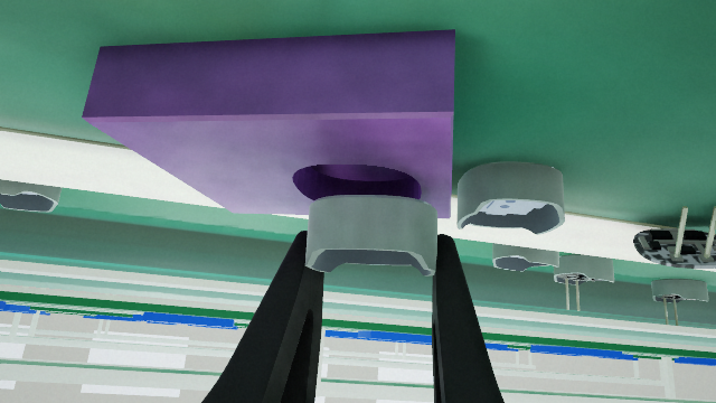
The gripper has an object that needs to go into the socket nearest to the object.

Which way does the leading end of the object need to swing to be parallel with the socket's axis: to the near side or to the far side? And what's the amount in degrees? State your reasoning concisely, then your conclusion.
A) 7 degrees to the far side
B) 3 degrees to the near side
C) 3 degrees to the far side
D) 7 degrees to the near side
If it were straight, the object would be seen about 75° from end-on
It's seen about 78° from end-on
Its back end leans 78 - 75 = 3° to the far side, so its leading end points to the near side
Answer: C
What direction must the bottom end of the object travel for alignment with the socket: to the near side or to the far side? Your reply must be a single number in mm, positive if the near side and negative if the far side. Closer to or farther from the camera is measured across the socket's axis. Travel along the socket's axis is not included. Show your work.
Leading end at (374, 211), socket at (358, 190)
Gap along the axis ≈ 4.8 mm
Pushed straight in, it lands at (375, 188)
Its miss has a component of 2.9 px to the near side
Scale that way ≈ 1.48 px/mm
Offset = 2.9 / 1.48 = 2.0 mm
Answer: -2.0
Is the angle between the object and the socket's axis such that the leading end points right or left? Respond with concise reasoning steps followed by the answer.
Leading end at (374, 211)
10 mm back along its center line: (372, 260)
If it were straight, that would be at (371, 260)
The difference has a component of 1.5 px right
At about 5.08 px/mm, that's 1.5 / 5.08 = 0.3 mm
Its back end leans asin(0.3 / 10) = 2° that way, so its leading end points left
Answer: Left
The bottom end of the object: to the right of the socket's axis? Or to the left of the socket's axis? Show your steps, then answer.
Leading end at (374, 211), socket at (358, 190)
Gap along the axis ≈ 4.8 mm
Pushed straight in, it lands at (375, 188)
Its miss has a component of 17.6 px right
Scale that way ≈ 4.83 px/mm
Offset = 17.6 / 4.83 = 3.6 mm
Answer: Right
